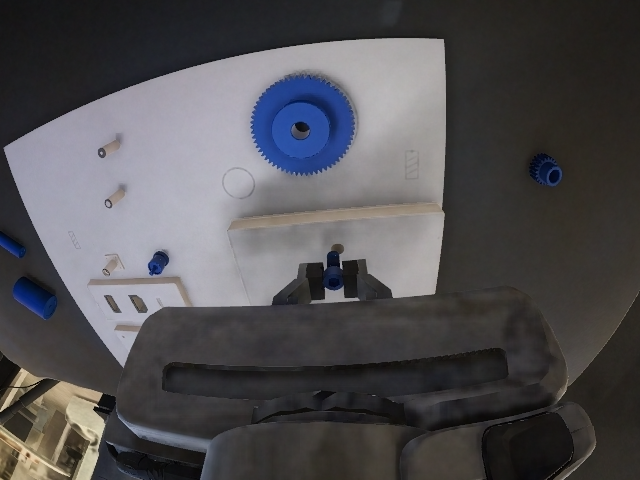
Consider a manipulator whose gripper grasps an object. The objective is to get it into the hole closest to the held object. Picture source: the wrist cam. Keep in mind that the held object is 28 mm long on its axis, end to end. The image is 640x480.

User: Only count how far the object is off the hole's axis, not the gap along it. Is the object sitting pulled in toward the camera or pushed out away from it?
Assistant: Pulled in toward the camera, 1.7 mm.

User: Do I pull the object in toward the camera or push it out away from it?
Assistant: Push it out away from the camera, 1.7 mm.

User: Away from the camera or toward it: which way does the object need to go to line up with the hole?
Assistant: away

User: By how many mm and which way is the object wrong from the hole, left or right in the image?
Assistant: 3.1 mm left

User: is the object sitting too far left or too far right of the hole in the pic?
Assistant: too far left

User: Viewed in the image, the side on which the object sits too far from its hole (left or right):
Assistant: Left
